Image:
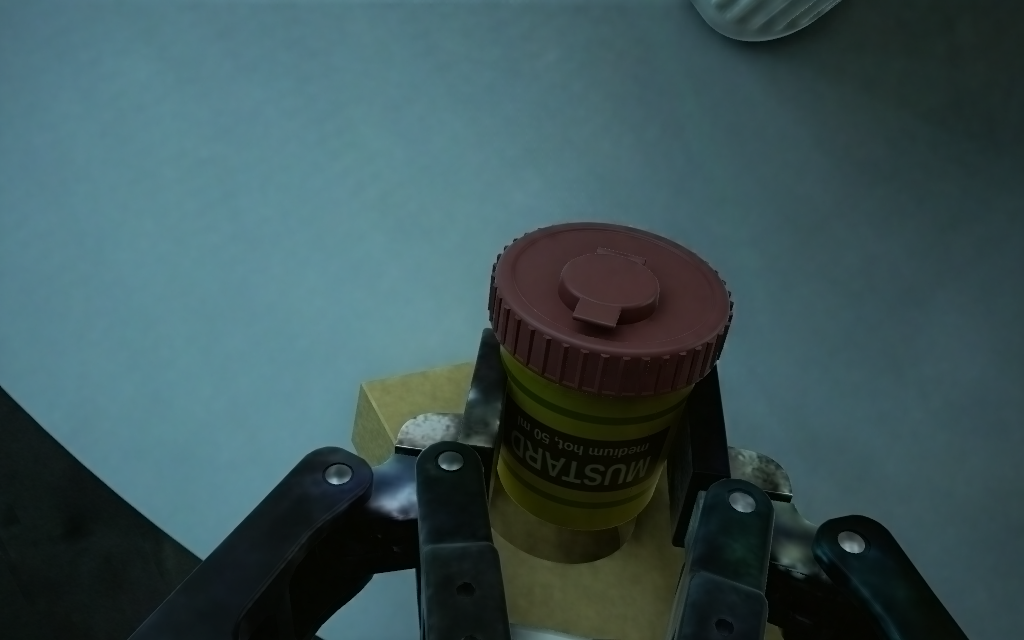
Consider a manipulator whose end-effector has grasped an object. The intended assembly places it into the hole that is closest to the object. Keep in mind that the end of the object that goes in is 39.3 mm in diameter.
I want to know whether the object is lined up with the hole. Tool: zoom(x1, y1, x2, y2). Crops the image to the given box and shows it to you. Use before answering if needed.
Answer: zoom(280, 110, 810, 640)
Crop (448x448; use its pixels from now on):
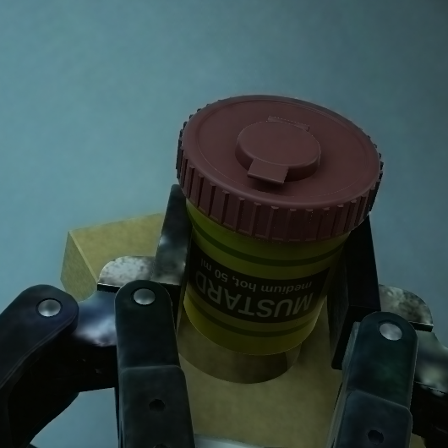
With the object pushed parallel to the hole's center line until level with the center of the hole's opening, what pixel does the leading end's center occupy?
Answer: [243, 320]
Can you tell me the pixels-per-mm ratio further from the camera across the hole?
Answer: 2.6
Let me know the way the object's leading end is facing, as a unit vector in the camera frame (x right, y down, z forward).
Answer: [-0.10, 0.80, 0.59]
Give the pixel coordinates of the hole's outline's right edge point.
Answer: [299, 351]
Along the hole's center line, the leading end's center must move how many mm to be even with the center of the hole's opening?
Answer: 7 mm
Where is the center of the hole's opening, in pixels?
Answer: [232, 322]
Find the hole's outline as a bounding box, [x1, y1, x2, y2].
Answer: [162, 269, 301, 383]
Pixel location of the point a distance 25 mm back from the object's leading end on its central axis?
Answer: [262, 237]
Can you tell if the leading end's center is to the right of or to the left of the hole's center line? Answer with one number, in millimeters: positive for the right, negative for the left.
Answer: 3
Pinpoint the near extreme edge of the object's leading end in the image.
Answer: [230, 353]
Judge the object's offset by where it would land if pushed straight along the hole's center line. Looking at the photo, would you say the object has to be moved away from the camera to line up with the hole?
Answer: No
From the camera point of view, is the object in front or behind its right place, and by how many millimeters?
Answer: Behind, 2 mm
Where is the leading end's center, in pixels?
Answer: [249, 304]
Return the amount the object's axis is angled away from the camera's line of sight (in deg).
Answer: 45°
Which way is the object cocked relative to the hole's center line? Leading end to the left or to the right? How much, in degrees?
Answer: right, 8°
